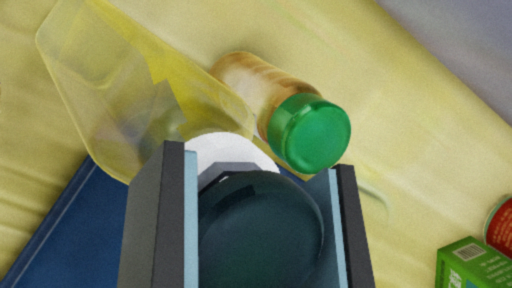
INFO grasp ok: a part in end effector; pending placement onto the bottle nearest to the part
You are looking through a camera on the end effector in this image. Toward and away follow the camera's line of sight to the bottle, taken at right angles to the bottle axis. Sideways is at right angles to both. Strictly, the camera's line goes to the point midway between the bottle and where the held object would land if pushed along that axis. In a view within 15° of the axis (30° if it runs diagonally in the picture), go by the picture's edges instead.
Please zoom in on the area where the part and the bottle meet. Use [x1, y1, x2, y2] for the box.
[110, 78, 320, 288]
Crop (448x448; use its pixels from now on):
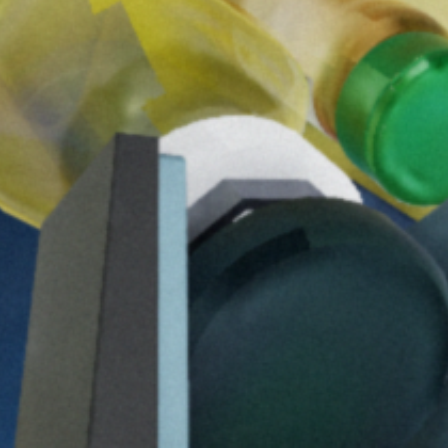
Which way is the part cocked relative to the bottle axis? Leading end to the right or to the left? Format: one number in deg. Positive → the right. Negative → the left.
+1
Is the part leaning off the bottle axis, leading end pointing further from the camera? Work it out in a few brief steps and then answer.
If it were straight, the part would be seen about 40° from end-on
It's seen about 34° from end-on
Its tail end leans 40 - 34 = 6° nearer to the camera, so its leading end points further from the camera
=> yes
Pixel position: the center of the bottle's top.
[264, 303]
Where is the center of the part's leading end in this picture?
[290, 335]
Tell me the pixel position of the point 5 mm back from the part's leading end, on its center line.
[307, 357]
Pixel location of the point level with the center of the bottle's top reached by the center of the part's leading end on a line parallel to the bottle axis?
[264, 304]
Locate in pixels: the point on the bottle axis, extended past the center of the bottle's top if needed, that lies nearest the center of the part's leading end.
[290, 334]
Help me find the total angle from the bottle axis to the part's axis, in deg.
6°
